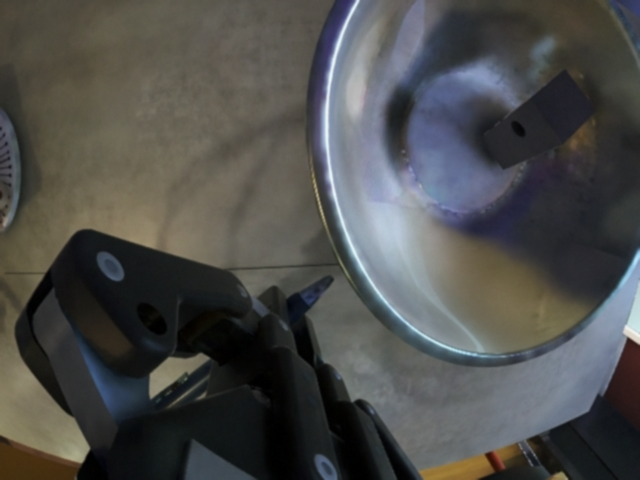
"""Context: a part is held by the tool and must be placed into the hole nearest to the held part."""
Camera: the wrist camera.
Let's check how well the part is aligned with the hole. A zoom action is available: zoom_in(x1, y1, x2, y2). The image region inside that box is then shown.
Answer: zoom_in(250, 110, 620, 480)
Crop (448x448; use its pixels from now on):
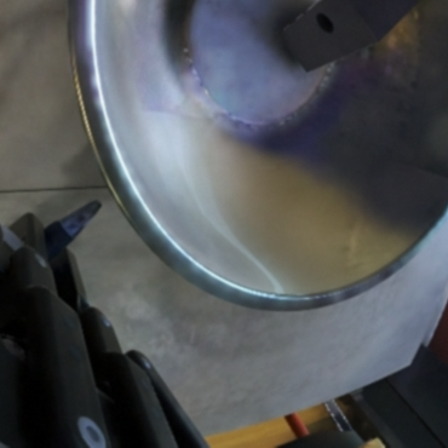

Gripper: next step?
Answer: Swing the part's tail end 2° toward the top of the picture and 5° away from the viewer, pivoting on its leading end. Move the part 3.9 mm away from the viewer. Then guide it straight in.
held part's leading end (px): [99, 202]
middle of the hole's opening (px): [324, 23]
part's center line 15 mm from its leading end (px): [66, 229]
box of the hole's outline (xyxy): [316, 13, 333, 33]
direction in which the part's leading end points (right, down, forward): [0.77, -0.64, -0.01]

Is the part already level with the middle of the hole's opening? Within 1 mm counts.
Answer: no
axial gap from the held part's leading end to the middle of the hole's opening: 112.5 mm
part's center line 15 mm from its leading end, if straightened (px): [66, 227]
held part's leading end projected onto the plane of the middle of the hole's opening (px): [327, 18]
